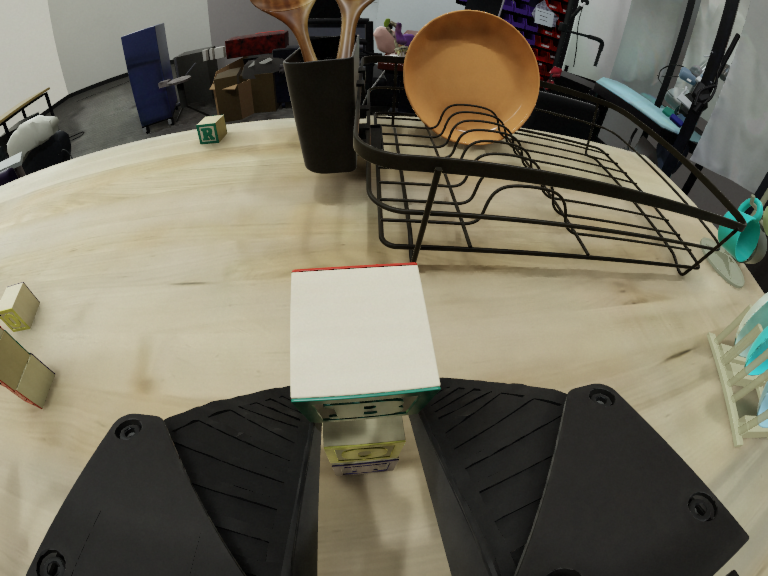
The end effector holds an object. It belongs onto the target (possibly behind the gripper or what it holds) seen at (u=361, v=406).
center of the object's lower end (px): (359, 367)
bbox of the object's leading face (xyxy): [307, 316, 417, 423]
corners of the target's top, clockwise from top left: (319, 372), (395, 367), (406, 442), (323, 449)
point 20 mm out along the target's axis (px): (361, 385)
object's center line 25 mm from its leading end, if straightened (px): (360, 316)
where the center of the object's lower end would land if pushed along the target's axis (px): (359, 406)

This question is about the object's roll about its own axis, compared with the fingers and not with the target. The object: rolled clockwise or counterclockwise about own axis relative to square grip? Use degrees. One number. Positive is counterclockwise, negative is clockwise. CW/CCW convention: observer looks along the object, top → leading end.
+1

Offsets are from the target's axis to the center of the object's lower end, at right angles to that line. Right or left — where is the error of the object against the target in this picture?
Left

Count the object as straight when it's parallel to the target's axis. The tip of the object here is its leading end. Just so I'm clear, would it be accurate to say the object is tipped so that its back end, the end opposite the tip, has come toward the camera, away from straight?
Yes

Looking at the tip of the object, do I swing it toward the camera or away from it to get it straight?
Toward
